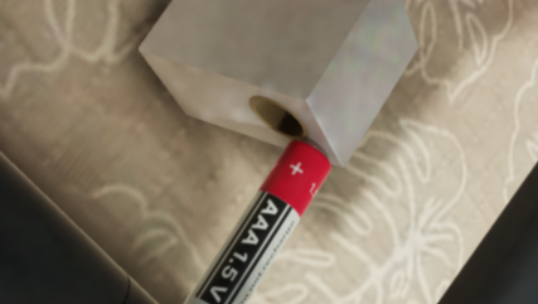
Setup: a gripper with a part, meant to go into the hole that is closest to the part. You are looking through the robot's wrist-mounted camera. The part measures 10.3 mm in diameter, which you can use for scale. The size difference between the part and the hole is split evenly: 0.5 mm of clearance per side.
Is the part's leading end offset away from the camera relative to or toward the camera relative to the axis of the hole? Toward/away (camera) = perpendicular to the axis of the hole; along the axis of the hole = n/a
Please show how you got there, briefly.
Leading end at [313, 150], hole at [278, 118]
Gap along the axis ≈ 0.3 mm
Pushed straight in, it lands at [314, 148]
Its miss has a component of 5.5 px away from the camera
Scale that way ≈ 1.83 px/mm
Offset = 5.5 / 1.83 = 3.0 mm
Final answer: away
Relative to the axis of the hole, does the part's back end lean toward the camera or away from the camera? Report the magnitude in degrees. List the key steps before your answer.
If it were straight, the part would be seen about 69° from end-on
It's seen about 69° from end-on
Its back end leans 69 - 69 = 0°
Final answer: 0°
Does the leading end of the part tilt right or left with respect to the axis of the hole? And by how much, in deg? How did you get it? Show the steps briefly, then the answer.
Leading end at [313, 150]
30 mm back along its center line: [236, 271]
If it were straight, that would be at [236, 271]
The difference has a component of 0.7 px left
At about 5.1 px/mm, that's 0.7 / 5.1 = 0.1 mm
Its back end leans asin(0.1 / 30) = 0° that way
Final answer: 0°
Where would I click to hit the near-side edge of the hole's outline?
[284, 109]
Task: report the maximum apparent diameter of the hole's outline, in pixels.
57 px
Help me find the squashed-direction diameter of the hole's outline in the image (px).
21 px
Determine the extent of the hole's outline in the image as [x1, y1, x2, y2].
[254, 100, 303, 136]
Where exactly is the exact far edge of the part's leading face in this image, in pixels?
[308, 157]
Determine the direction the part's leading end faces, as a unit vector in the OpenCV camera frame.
[0.51, -0.83, 0.22]
